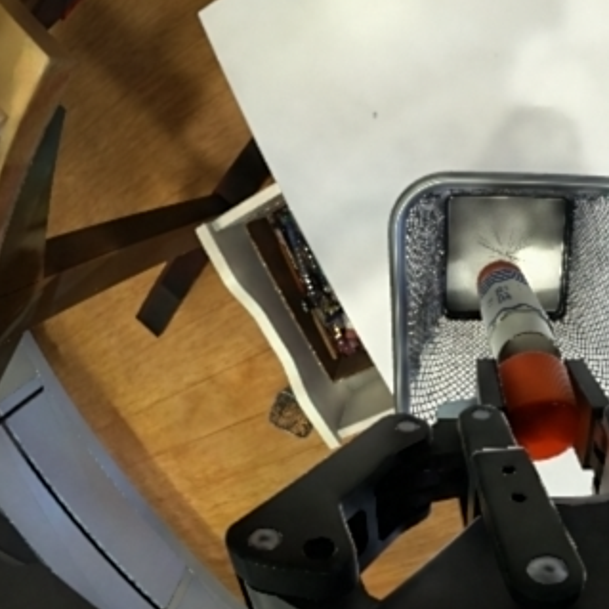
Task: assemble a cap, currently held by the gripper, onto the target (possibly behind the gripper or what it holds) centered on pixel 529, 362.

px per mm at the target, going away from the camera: 2.5
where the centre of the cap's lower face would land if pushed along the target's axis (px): (525, 371)
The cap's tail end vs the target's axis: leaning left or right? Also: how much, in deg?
left, 4°
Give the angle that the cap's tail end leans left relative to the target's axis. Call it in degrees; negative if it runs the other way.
4
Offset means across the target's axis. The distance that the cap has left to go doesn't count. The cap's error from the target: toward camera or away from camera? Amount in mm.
Away from camera, 3 mm.
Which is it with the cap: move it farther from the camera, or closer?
Move it closer to the camera, 3 mm.
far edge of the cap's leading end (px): (539, 412)
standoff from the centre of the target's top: 10 mm
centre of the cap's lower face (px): (529, 384)
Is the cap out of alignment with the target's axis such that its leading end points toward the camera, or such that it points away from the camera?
toward
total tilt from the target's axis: 10°
